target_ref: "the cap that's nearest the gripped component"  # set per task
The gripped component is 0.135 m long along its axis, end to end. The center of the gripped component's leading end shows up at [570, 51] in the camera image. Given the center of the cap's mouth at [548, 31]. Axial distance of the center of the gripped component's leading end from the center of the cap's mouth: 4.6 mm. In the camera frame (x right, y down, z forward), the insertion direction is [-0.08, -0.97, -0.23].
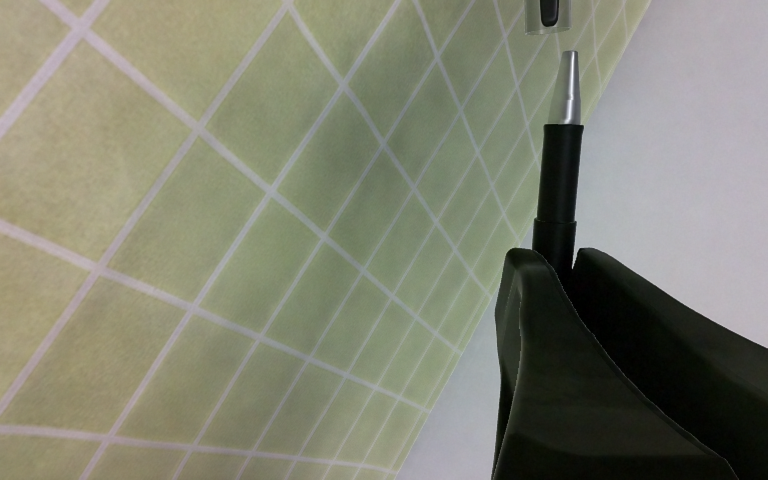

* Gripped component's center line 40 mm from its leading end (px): [553, 234]
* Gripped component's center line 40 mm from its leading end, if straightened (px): [571, 232]
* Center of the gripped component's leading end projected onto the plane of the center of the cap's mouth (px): [570, 28]
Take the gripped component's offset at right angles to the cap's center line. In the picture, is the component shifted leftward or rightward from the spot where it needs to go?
It's shifted rightward.
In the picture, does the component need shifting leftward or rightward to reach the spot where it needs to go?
It needs shifting leftward.
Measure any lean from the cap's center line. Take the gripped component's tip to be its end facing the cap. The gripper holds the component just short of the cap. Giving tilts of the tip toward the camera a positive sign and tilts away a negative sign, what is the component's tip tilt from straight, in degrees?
-3.3°
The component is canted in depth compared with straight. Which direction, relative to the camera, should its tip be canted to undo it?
Toward the camera
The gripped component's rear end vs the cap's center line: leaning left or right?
Left
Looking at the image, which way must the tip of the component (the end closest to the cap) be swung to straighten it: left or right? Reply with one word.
left
